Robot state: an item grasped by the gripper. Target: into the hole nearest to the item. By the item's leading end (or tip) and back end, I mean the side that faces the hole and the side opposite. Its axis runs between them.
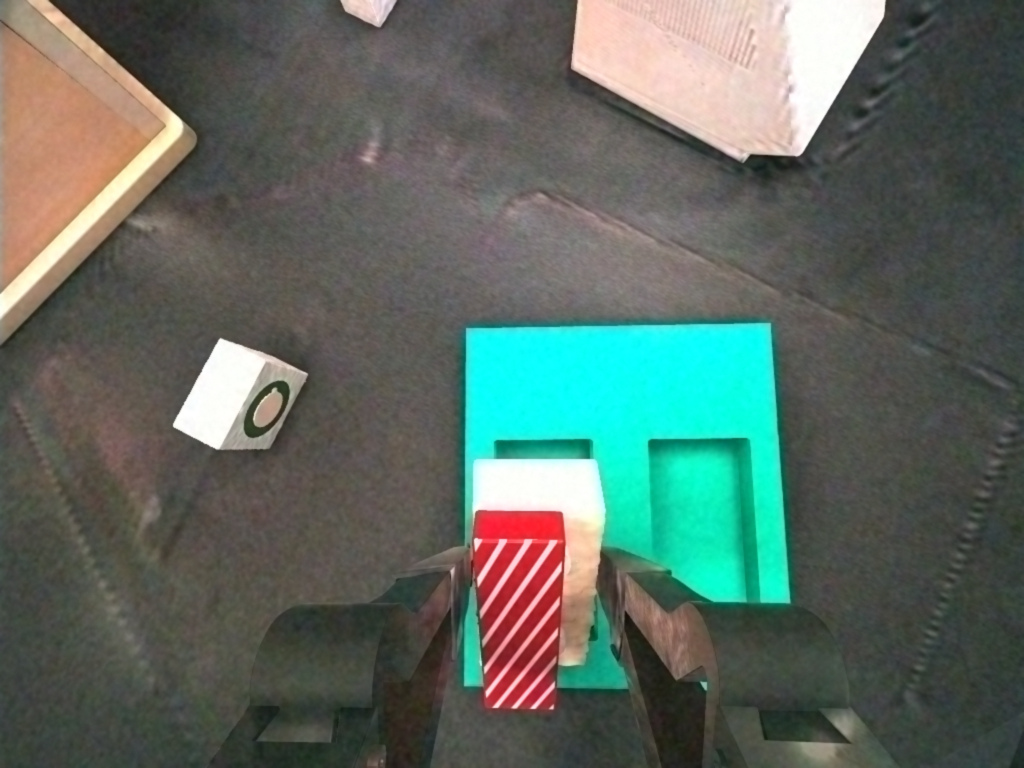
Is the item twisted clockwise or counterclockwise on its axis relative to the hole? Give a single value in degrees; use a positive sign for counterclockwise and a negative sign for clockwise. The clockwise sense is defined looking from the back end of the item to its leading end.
-2

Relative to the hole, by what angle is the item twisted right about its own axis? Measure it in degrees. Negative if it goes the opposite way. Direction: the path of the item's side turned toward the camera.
+2

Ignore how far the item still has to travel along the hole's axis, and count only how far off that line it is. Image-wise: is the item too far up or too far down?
Too far up

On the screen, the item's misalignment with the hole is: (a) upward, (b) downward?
(a) upward

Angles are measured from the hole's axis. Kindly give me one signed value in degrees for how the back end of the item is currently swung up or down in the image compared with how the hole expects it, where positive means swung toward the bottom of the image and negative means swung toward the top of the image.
+38°

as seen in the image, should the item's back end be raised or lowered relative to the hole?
it should be raised.

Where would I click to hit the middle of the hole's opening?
[544, 537]

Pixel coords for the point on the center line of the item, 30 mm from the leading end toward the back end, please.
[534, 626]

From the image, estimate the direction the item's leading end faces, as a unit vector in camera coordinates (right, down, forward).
[0.03, -0.51, 0.86]

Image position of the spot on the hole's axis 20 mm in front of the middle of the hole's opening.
[545, 549]

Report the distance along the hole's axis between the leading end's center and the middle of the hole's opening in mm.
Can't tell exactly when looking along the axis: about 9 to 29 mm. A look from the side would help.

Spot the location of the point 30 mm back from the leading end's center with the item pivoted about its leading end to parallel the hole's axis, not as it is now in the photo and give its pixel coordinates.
[532, 562]

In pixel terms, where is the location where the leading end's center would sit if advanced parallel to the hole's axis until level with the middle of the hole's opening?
[533, 528]
